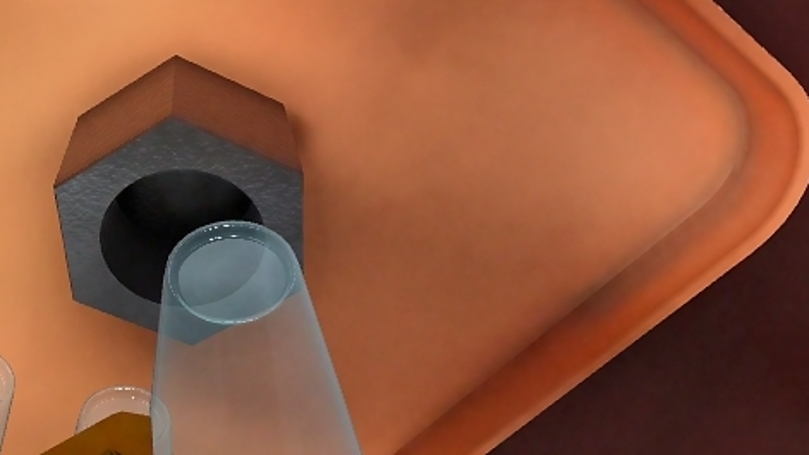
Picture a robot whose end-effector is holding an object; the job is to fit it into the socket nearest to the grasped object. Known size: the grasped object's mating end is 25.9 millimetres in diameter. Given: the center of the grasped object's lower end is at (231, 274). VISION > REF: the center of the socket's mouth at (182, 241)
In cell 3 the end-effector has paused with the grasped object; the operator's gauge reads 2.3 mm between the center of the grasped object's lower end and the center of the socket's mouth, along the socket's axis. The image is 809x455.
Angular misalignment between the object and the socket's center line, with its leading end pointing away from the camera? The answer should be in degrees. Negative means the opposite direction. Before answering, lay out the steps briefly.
If it were straight, the object would be seen about 39° from end-on
It's seen about 42° from end-on
Its tail end leans 42 - 39 = 3° away from the camera, so its leading end points towards the camera
Answer: -3
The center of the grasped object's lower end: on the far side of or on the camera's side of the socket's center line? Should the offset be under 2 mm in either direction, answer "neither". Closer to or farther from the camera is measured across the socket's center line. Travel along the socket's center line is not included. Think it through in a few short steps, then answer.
Leading end at (231, 274), socket at (182, 241)
Gap along the axis ≈ 2.3 mm
Pushed straight in, it lands at (230, 266)
Its miss has a component of 25.7 px away from the camera
Scale that way ≈ 4.64 px/mm
Offset = 25.7 / 4.64 = 5.5 mm
Answer: Far side
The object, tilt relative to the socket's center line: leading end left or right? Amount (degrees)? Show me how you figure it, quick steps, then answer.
Leading end at (231, 274)
30 mm back along its center line: (248, 428)
If it were straight, that would be at (242, 420)
The difference has a component of 5.3 px right
At about 7.44 px/mm, that's 5.3 / 7.44 = 0.7 mm
Its tail end leans asin(0.7 / 30) = 1° that way, so its leading end points left
Answer: 1° left
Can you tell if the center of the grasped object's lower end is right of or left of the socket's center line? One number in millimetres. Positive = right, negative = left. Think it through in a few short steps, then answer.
Leading end at (231, 274), socket at (182, 241)
Gap along the axis ≈ 2.3 mm
Pushed straight in, it lands at (230, 266)
Its miss has a component of 47.7 px right
Scale that way ≈ 5.66 px/mm
Offset = 47.7 / 5.66 = 8.4 mm
Answer: 8.4
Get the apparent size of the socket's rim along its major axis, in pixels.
166
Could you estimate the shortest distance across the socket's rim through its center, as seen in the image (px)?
137
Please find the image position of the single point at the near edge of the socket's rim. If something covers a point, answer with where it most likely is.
(179, 169)
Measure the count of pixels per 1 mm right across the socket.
5.7
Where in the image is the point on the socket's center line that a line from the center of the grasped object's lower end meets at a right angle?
(182, 249)
